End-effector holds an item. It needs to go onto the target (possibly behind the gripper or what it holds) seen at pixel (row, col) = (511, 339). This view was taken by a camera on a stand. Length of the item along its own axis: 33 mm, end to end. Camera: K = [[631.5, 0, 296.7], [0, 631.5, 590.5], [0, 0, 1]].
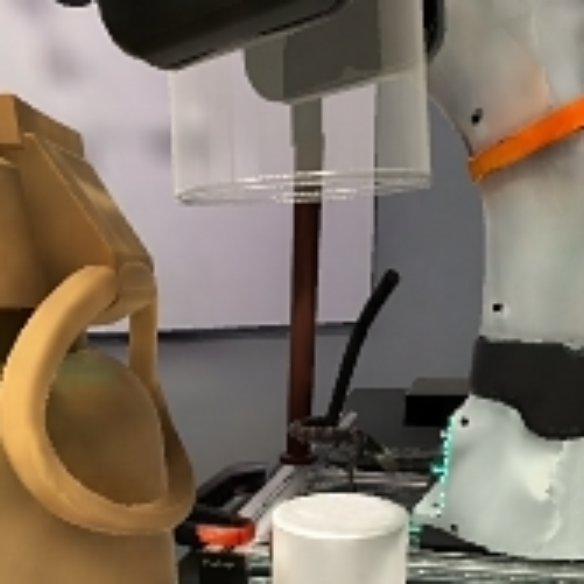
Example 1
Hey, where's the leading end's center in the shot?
(302, 195)
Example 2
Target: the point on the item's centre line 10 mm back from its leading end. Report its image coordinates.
(296, 78)
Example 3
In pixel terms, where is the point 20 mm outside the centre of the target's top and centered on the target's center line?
(341, 343)
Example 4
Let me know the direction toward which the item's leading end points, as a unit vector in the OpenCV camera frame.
[0.06, 0.87, 0.48]
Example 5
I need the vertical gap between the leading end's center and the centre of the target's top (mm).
34.8 mm
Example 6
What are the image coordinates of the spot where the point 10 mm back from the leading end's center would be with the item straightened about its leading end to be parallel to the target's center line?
(300, 79)
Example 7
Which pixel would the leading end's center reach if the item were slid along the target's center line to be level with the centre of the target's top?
(306, 505)
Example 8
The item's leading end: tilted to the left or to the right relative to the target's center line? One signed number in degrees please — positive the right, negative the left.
2
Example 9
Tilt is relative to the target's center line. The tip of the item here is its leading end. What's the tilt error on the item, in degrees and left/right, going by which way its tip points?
2° right
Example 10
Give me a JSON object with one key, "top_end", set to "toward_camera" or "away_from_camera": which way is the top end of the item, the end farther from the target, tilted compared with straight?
{"top_end": "toward_camera"}
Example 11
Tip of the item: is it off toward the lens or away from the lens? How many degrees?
Away from the lens, 4°
